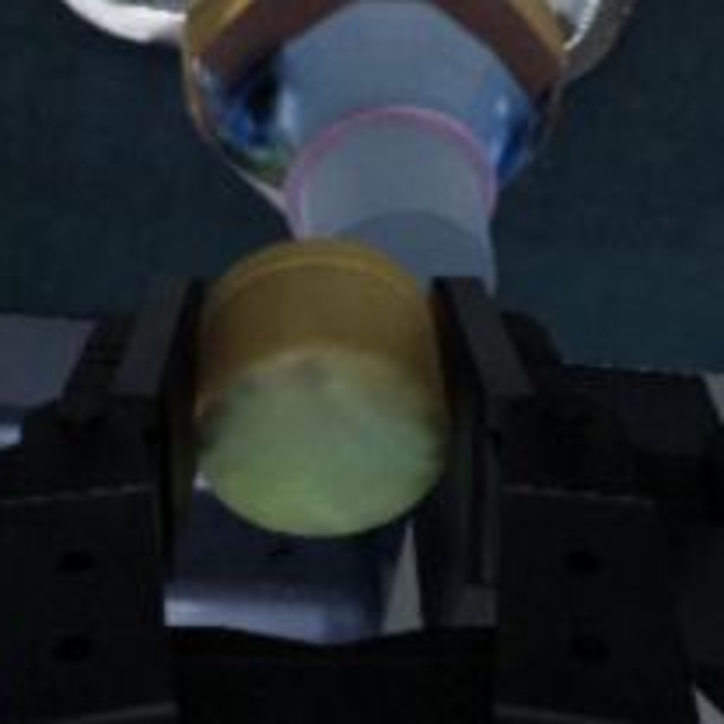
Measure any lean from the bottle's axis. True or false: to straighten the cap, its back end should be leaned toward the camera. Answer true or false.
false
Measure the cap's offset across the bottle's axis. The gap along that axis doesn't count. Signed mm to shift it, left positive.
-13 mm
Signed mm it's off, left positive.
13 mm
